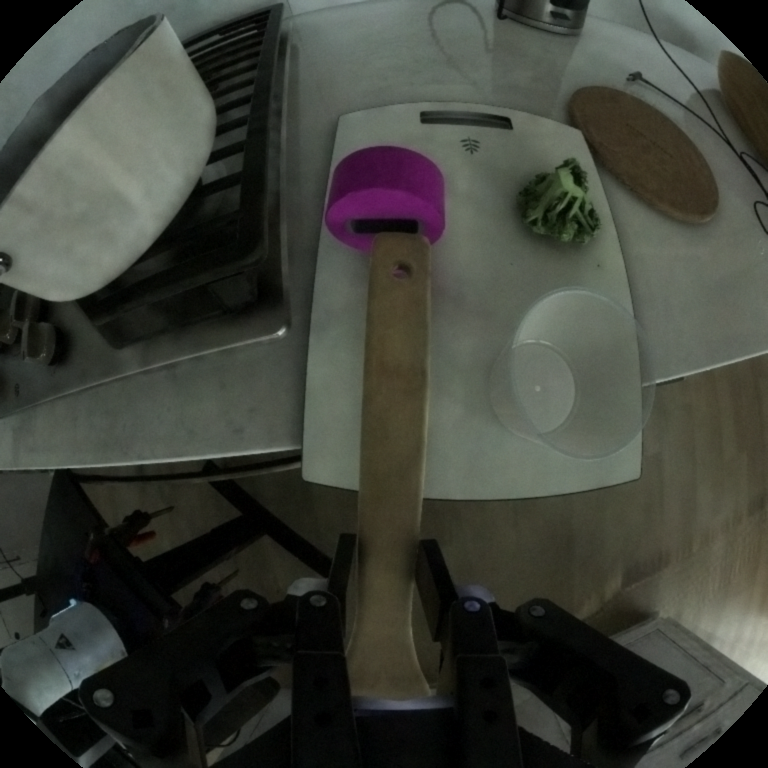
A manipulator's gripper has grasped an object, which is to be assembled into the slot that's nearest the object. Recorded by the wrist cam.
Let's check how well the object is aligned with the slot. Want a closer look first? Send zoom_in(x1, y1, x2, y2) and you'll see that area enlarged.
zoom_in(250, 170, 570, 490)
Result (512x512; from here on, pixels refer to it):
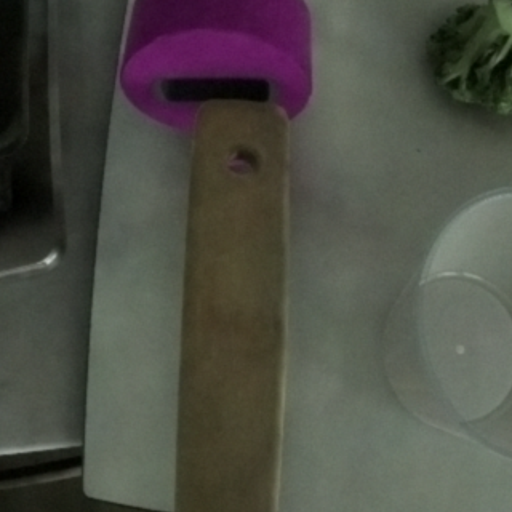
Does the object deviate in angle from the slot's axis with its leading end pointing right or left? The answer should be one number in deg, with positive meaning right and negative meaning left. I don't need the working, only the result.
-1
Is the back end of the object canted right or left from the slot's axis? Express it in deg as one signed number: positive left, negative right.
-1
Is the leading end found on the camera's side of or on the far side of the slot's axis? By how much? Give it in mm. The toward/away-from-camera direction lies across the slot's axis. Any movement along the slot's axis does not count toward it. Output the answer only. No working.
camera's side, 4 mm
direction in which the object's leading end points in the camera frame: [0.05, -0.99, 0.13]
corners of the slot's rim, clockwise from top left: x=157, y=79, x=269, y=79, x=270, y=102, x=165, y=101
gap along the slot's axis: 7 mm
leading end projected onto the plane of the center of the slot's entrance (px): x=244, y=84
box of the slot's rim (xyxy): [157, 79, 270, 102]
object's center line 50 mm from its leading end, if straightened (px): x=232, y=274
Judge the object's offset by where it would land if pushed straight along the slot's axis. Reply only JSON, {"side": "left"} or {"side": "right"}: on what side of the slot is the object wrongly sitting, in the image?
{"side": "right"}
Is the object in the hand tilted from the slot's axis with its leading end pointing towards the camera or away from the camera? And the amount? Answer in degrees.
0°
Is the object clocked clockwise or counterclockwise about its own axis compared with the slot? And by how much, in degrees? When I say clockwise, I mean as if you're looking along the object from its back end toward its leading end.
clockwise, 7°
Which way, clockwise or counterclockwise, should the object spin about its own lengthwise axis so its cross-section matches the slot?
counterclockwise
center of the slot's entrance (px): x=215, y=90
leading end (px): x=242, y=103
